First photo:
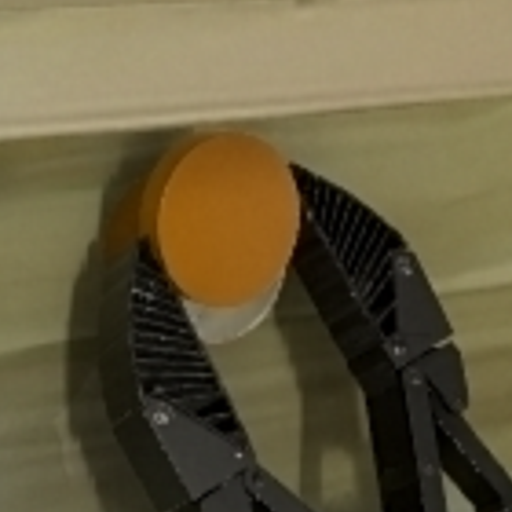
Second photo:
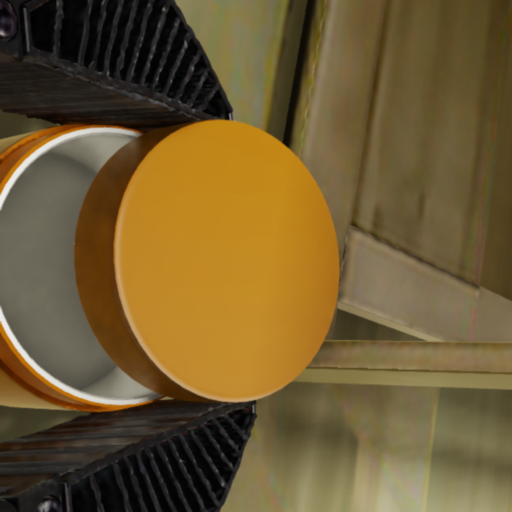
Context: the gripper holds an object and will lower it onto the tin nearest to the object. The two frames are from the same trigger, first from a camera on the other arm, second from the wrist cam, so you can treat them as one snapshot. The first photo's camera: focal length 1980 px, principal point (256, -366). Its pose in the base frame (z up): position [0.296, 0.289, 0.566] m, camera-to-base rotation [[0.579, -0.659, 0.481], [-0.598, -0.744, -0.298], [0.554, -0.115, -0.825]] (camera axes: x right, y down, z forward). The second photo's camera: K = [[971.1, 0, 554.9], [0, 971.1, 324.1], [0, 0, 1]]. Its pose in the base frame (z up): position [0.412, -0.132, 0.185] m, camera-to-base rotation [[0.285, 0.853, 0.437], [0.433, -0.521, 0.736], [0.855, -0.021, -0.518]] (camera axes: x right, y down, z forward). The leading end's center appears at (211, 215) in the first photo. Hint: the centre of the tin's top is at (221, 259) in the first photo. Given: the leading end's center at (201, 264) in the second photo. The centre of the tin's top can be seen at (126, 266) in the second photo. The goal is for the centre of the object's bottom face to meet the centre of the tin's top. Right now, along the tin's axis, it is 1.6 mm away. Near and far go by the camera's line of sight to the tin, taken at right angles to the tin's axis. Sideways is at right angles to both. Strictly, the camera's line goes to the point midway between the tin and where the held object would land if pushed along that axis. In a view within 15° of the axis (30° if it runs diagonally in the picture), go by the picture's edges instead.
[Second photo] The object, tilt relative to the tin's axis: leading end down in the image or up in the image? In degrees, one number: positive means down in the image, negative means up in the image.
-1
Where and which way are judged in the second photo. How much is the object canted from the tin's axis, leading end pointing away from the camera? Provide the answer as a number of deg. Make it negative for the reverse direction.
0
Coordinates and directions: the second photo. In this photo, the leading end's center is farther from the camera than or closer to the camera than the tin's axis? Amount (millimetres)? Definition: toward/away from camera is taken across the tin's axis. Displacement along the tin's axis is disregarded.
farther, 14.8 mm
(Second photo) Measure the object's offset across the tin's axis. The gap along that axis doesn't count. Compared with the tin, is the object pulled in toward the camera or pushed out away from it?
Pushed out
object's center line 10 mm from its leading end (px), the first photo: (229, 219)
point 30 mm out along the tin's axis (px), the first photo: (275, 274)
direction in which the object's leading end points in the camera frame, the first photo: [-0.56, 0.12, 0.82]
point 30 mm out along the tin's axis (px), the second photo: (243, 257)
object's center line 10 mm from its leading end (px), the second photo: (237, 262)
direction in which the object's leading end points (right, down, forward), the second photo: [-0.86, 0.01, 0.52]
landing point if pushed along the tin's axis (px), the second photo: (196, 264)
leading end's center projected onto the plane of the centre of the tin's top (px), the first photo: (208, 214)
